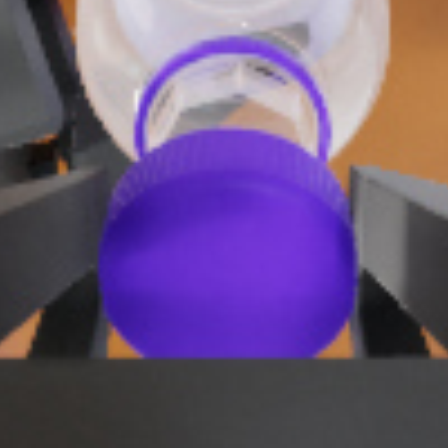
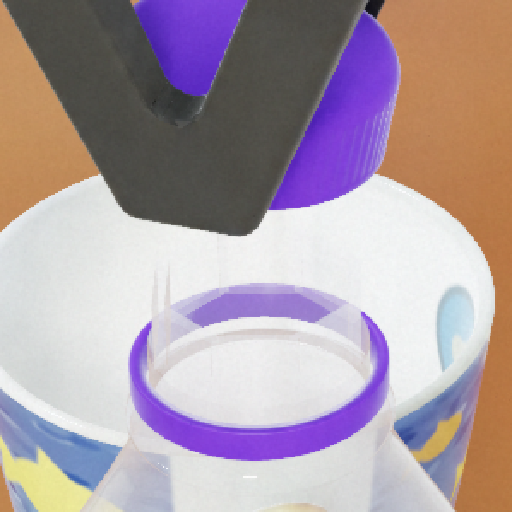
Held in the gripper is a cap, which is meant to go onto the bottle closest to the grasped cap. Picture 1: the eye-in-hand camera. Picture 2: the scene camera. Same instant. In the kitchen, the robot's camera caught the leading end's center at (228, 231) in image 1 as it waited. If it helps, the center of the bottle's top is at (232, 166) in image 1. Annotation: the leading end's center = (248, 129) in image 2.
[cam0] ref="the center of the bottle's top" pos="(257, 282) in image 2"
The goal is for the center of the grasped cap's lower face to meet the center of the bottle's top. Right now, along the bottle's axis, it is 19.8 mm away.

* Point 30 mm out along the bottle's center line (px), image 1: (232, 279)
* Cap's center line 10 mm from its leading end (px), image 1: (228, 284)
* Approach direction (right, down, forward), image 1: [0.01, -0.43, 0.90]
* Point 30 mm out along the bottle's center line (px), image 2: (252, 46)
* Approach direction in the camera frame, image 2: [-0.01, 0.86, 0.51]
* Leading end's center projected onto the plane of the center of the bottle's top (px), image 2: (251, 283)
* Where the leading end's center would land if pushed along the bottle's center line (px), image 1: (229, 163)

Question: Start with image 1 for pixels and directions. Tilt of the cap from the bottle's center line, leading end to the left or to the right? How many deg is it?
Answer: 0.2° right

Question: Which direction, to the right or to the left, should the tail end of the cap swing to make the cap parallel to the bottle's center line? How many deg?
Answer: 0.2° right

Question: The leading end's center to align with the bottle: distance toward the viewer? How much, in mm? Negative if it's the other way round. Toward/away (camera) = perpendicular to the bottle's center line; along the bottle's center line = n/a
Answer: -1

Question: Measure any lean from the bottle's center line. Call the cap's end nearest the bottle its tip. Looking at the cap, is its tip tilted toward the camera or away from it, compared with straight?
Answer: toward

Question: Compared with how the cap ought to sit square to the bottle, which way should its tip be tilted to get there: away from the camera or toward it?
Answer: Away from the camera

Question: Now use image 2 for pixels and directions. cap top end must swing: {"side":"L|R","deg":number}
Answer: {"side":"L","deg":7.5}
